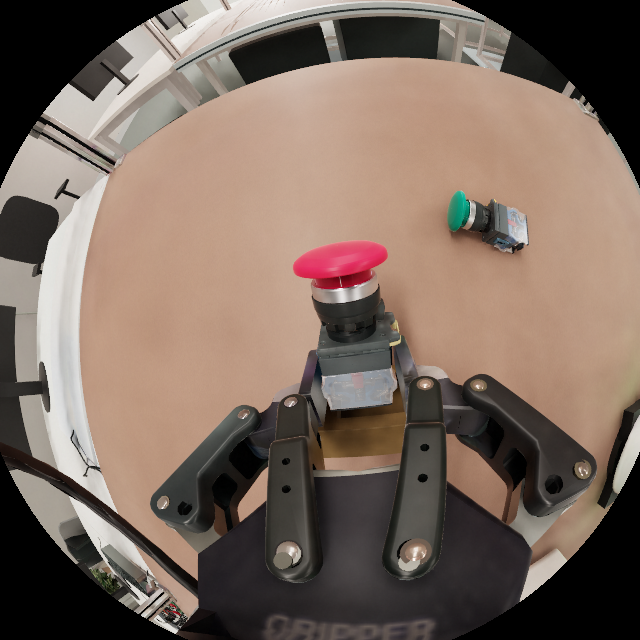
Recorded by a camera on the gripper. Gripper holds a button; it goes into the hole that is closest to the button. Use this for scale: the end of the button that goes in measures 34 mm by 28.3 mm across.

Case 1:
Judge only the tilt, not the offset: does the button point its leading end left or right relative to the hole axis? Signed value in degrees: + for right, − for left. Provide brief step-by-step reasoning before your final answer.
Leading end at (360, 391)
50 mm back along its center line: (349, 312)
If it were straight, that would be at (348, 312)
The difference has a component of 1.0 px right
At about 2.24 px/mm, that's 1.0 / 2.24 = 0.4 mm
Its rear end leans asin(0.4 / 50) = 0° that way
Answer: 0
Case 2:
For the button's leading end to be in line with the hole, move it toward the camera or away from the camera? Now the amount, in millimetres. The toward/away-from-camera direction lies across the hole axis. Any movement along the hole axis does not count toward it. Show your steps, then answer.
Leading end at (360, 391), hole at (370, 394)
Gap along the axis ≈ 6.5 mm
Pushed straight in, it lands at (361, 398)
Its miss has a component of 3.4 px toward the camera
Scale that way ≈ 1.24 px/mm
Offset = 3.4 / 1.24 = 2.7 mm
Answer: 2.7 mm away
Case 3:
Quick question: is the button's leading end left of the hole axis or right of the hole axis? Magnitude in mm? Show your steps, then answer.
Leading end at (360, 391), hole at (370, 394)
Gap along the axis ≈ 6.5 mm
Pushed straight in, it lands at (361, 398)
Its miss has a component of 9.4 px left
Scale that way ≈ 1.71 px/mm
Offset = 9.4 / 1.71 = 5.5 mm
Answer: 5.5 mm left
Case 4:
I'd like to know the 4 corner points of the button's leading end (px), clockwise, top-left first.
(333, 377), (385, 371), (392, 406), (331, 413)
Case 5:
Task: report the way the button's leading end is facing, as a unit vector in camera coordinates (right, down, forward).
[0.20, 0.87, 0.45]
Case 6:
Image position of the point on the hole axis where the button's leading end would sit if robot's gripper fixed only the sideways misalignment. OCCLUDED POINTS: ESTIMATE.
(369, 386)
